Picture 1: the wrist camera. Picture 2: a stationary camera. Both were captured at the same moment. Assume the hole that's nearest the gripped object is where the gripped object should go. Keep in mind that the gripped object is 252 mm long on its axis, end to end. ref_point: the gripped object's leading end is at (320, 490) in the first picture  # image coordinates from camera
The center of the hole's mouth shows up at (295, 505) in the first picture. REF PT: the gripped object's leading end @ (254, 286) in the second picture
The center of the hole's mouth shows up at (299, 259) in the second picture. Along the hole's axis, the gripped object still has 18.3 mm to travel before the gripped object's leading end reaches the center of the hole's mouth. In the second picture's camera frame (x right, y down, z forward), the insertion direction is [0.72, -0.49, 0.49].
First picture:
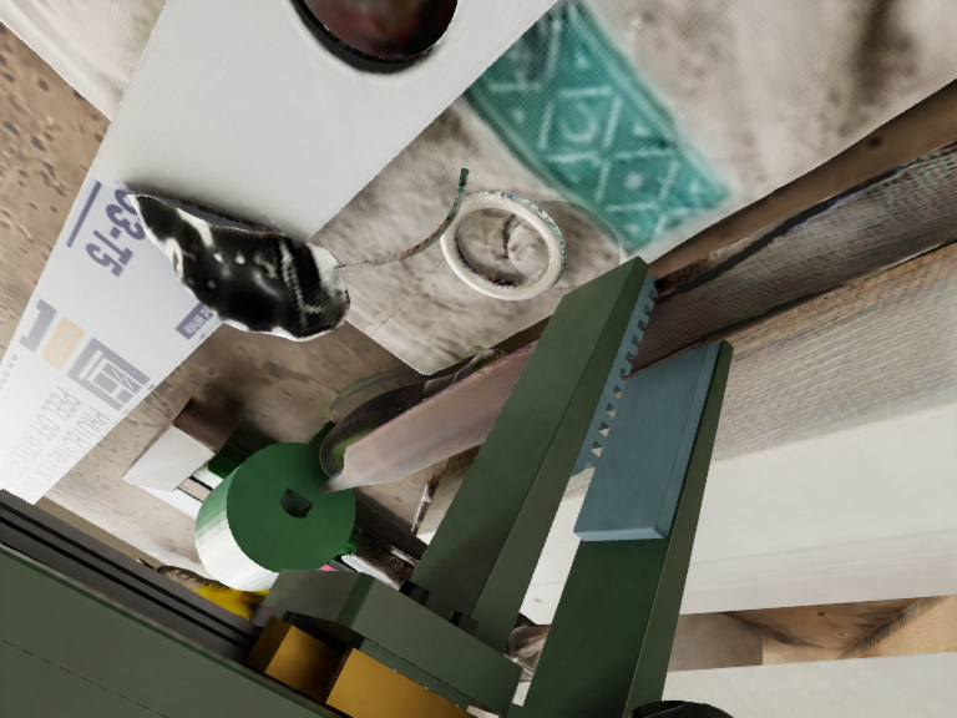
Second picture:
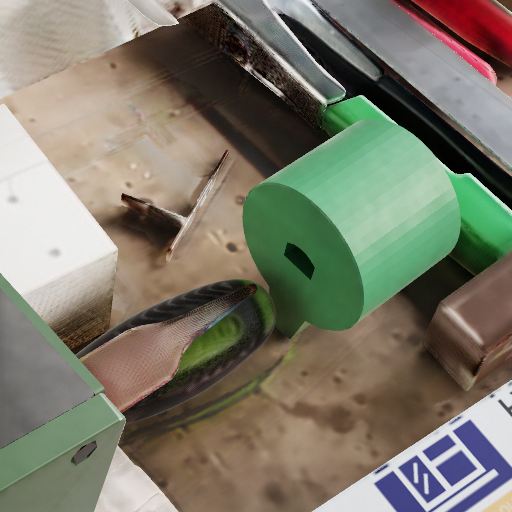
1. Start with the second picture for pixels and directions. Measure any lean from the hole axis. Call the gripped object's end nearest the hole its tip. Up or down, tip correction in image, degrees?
Up 2.8°
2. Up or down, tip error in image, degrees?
Down 2.8°
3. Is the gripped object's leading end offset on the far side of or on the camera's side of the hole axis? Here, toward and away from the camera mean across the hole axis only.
far side
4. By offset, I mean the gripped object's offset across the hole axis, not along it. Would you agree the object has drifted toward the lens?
No
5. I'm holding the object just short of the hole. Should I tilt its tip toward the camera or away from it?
Toward the camera.
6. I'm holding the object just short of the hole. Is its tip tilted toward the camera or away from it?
Away from the camera.
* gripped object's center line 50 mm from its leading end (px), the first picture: (371, 467)
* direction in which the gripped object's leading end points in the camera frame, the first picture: [-0.57, 0.33, 0.75]
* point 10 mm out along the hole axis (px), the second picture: (279, 273)
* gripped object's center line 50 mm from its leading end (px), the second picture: (143, 354)
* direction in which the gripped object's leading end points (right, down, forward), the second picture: [0.72, -0.42, 0.55]
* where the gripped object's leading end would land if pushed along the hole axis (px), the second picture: (292, 260)
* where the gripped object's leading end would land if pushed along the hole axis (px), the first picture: (304, 500)
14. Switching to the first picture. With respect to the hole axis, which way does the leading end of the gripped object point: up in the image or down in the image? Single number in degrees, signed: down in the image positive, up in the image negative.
-4.9
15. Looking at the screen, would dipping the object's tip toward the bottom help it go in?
Yes
